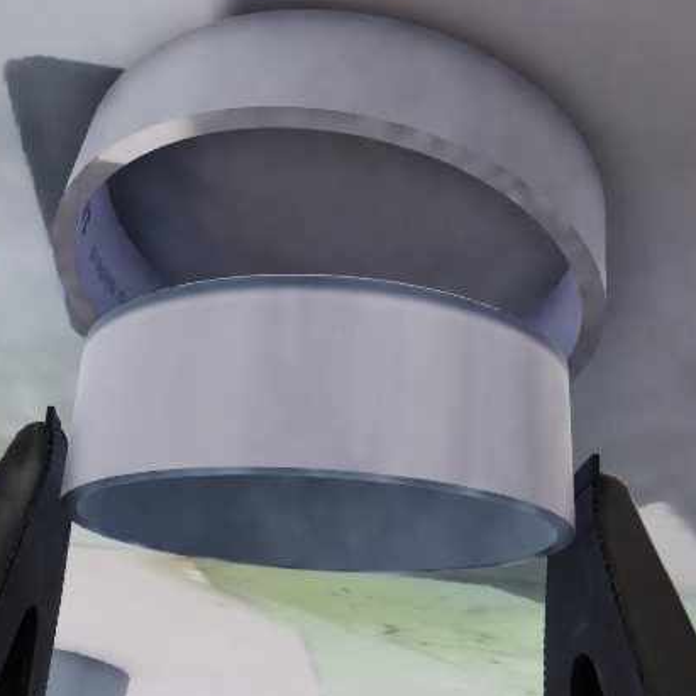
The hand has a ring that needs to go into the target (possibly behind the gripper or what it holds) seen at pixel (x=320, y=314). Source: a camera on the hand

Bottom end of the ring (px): (323, 377)
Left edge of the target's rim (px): (72, 269)
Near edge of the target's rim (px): (351, 133)
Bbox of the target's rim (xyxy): [72, 130, 578, 434]
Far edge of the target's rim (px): (301, 427)
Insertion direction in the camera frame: [0.16, -0.84, 0.52]
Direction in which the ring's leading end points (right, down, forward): [0.06, -0.93, 0.37]
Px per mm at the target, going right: 7.4
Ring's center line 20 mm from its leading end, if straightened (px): (297, 523)
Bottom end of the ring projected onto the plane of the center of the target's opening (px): (334, 314)

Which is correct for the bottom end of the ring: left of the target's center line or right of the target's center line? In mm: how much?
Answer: Right, 1.9 mm

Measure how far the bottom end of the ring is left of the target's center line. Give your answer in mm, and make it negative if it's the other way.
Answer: -1.9

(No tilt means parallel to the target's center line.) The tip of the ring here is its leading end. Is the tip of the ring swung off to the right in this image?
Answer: No.

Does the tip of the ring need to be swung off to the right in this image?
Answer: Yes.

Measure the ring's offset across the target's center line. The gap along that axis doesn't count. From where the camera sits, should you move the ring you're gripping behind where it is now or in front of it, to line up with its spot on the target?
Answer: Behind

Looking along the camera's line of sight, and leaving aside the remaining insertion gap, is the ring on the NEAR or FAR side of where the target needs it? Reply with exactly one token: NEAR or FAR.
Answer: NEAR

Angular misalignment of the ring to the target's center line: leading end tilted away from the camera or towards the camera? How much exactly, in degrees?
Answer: Towards, 10 degrees
